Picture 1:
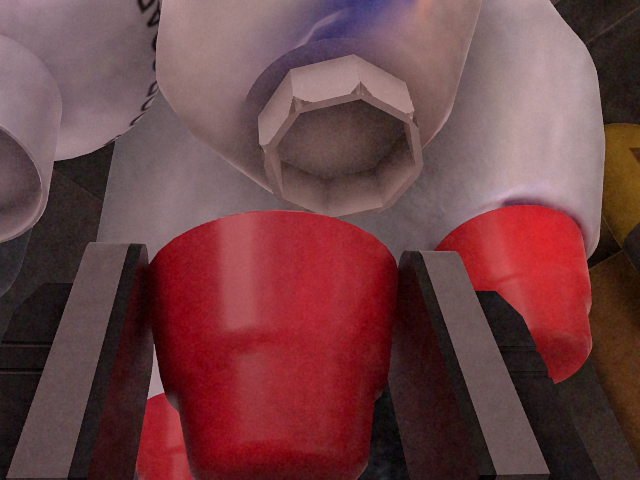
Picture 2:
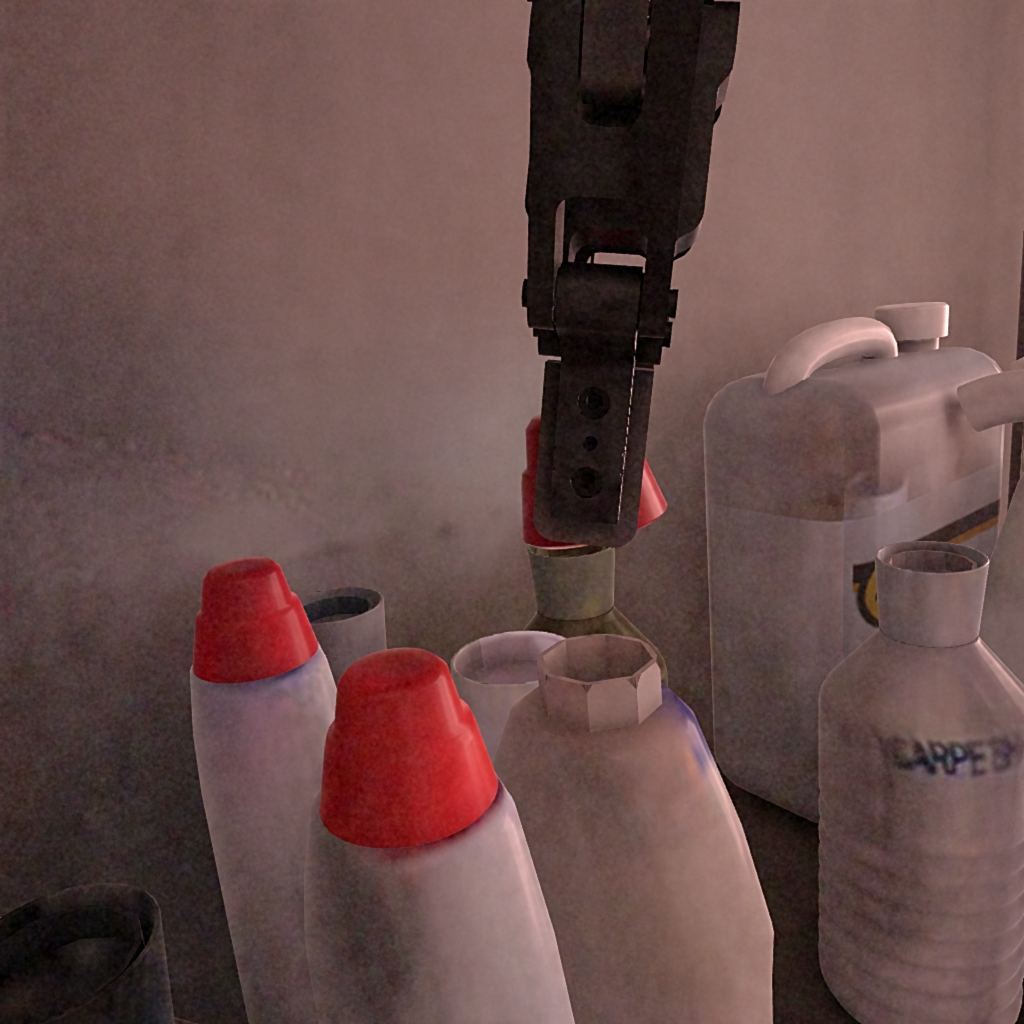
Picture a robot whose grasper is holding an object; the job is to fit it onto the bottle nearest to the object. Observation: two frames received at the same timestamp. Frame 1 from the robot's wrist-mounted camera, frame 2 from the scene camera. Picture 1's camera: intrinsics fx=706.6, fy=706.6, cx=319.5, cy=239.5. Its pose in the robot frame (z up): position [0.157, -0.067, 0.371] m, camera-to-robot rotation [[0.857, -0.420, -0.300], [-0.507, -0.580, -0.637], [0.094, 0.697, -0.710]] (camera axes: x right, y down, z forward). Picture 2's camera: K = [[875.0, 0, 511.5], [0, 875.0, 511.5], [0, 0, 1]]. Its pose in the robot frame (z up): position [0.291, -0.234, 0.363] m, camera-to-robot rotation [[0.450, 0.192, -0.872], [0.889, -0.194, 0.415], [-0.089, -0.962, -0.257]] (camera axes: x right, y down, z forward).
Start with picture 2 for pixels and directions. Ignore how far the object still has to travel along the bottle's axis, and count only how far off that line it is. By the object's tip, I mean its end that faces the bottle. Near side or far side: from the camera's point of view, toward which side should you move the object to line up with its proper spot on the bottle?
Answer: Near side
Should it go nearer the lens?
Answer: Yes
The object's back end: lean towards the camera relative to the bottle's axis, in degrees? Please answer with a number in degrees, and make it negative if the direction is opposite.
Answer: -1
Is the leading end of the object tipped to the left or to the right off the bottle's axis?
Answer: Right
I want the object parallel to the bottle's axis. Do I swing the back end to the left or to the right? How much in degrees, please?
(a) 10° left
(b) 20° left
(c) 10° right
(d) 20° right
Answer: c
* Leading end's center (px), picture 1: (273, 283)
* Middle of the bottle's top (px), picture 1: (344, 163)
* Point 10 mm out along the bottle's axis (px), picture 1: (351, 201)
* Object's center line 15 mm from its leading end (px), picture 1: (276, 382)
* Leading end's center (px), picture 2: (595, 524)
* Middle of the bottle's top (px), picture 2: (596, 657)
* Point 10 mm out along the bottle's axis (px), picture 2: (594, 617)
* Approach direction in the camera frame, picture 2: [0.09, 0.96, 0.26]
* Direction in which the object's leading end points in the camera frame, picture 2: [0.25, 0.94, 0.22]
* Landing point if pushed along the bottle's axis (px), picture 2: (602, 633)
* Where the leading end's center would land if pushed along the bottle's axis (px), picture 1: (265, 159)
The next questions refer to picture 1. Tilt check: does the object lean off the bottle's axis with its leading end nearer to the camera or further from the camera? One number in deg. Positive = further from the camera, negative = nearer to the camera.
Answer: -9
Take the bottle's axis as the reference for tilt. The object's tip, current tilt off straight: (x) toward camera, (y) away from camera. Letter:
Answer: x
